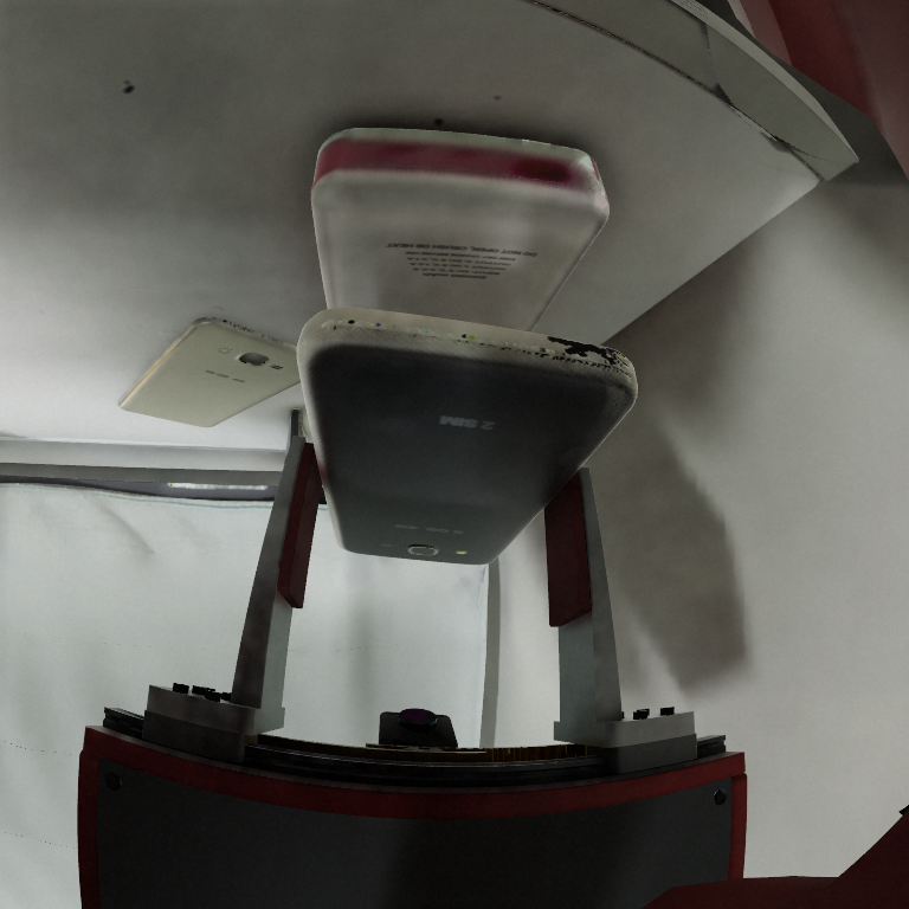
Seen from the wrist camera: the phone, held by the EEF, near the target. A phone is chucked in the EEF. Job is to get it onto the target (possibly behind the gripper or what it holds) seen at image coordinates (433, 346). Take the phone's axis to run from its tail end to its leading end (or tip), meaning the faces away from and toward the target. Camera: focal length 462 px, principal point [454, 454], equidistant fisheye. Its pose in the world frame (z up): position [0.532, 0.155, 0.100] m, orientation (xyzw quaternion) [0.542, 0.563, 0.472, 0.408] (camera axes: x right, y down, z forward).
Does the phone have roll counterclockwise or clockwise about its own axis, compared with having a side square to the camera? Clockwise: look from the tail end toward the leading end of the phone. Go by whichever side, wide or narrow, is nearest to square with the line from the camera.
clockwise

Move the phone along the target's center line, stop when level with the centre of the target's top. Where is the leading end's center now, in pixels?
[430, 342]

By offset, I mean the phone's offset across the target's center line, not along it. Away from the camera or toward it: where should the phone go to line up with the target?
Away from it

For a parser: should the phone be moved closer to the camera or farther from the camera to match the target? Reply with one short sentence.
It should be moved farther from the camera.

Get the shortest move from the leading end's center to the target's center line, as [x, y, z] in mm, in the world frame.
[3.2, 1.3, 0.0]

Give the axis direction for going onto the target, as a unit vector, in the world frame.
[0.00, 0.00, -1.00]

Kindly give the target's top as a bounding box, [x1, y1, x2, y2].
[321, 199, 607, 411]

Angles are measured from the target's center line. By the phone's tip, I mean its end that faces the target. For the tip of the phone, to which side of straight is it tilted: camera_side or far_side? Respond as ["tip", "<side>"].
["tip", "far_side"]

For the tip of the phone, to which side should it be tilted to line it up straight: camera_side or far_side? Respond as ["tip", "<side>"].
["tip", "camera_side"]

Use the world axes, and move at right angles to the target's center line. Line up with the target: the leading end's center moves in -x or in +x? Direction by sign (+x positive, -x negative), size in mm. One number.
3.2

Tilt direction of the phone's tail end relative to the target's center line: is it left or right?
left

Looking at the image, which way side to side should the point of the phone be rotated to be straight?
Left

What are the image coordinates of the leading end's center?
[435, 479]

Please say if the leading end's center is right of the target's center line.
no

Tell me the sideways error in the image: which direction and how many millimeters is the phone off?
Left, 1.1 mm

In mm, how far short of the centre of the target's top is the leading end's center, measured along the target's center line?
48.7 mm

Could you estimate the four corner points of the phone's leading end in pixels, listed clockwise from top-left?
[298, 298], [650, 353], [491, 550], [339, 535]

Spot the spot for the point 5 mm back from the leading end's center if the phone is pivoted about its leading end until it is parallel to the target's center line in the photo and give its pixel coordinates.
[436, 494]

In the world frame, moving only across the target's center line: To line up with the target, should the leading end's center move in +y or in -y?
+y

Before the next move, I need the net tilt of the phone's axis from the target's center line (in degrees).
16°
